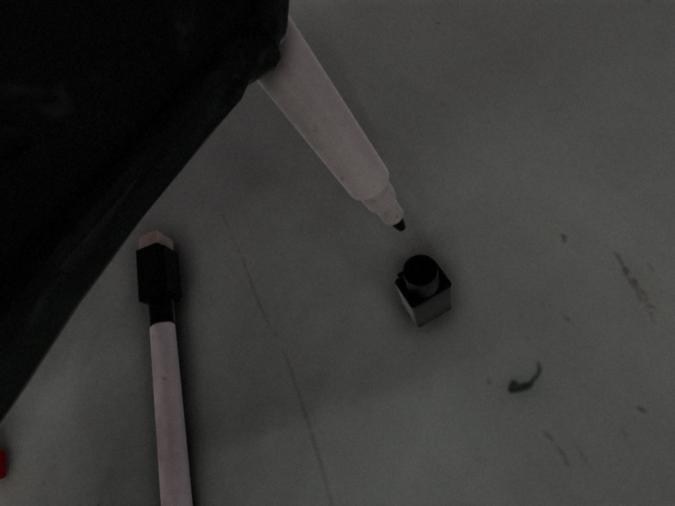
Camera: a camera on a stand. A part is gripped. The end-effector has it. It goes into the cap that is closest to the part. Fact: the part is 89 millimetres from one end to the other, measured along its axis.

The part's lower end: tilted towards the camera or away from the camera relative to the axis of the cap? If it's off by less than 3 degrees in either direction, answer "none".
towards

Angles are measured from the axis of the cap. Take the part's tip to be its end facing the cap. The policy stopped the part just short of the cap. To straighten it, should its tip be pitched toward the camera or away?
Its tip should be pitched away from the camera.

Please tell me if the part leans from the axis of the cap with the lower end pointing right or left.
right

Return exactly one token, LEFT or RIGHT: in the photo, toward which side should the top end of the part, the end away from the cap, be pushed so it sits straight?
RIGHT

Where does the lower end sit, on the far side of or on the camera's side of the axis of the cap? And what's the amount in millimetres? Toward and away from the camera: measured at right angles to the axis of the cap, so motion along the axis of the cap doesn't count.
far side, 3.9 mm

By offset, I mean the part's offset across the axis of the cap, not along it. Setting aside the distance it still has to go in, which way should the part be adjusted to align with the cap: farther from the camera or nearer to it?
Nearer
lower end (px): (402, 228)
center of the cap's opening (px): (420, 269)
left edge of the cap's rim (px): (406, 272)
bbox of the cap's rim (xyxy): [406, 257, 433, 282]
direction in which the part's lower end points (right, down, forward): [0.49, 0.47, 0.73]

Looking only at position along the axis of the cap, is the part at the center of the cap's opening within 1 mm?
no
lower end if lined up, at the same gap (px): (414, 240)
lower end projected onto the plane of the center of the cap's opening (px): (409, 258)
